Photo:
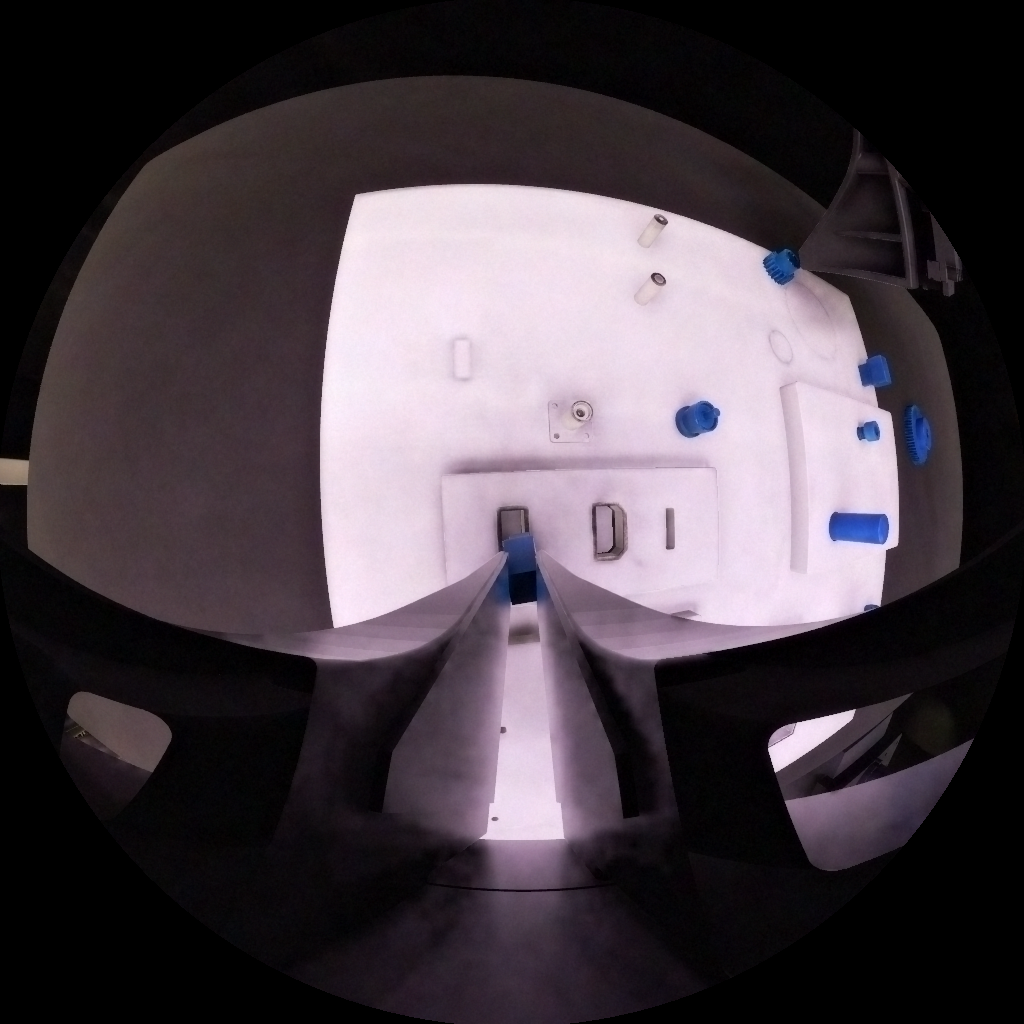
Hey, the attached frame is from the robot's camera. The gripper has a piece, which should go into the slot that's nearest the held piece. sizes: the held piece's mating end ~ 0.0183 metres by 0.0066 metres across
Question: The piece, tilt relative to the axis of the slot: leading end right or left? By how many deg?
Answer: right, 8°

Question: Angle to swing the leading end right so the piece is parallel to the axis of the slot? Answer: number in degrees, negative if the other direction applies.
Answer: -8

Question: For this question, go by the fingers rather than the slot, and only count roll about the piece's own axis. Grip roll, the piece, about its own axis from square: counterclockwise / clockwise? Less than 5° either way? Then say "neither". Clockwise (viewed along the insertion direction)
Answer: counterclockwise

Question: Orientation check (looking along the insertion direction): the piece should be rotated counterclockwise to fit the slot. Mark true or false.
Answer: False

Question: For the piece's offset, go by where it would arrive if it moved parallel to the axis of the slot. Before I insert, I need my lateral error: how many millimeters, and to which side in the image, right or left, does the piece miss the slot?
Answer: 3.1 mm, right

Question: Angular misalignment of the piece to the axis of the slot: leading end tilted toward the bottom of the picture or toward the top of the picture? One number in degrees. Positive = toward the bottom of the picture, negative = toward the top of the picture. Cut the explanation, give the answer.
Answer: -11

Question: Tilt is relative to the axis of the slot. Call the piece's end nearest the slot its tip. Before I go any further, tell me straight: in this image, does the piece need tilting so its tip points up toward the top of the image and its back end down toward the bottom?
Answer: No

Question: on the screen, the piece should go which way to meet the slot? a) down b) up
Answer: b

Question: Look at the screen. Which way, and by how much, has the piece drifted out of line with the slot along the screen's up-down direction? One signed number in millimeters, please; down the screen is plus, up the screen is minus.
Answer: +6.6 mm
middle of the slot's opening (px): x=513, y=538
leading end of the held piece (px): x=523, y=557
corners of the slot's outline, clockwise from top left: x=500, y=511, x=524, y=509, x=527, y=565, x=503, y=566
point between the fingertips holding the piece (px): x=520, y=561
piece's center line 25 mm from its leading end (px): x=524, y=586
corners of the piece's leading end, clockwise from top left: x=509, y=535, x=528, y=531, x=537, y=579, x=519, y=582
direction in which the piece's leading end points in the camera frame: [0.03, -0.21, 0.98]
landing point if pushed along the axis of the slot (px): x=522, y=556
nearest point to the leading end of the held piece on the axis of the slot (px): x=515, y=539
